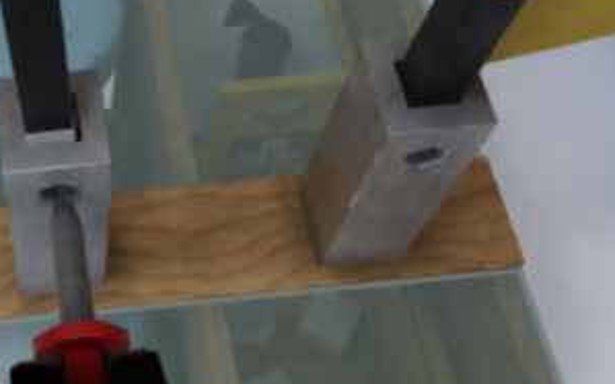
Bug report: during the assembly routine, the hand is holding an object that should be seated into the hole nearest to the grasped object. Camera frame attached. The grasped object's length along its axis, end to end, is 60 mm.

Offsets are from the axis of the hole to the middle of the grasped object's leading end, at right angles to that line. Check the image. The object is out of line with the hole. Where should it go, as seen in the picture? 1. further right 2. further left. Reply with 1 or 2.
2
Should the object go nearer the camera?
No
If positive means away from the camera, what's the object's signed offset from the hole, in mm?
-4.1 mm
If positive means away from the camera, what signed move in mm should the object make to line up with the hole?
+4.1 mm
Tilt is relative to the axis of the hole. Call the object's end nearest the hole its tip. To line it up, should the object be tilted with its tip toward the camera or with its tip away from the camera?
Tilt it 7° with its tip toward the camera.
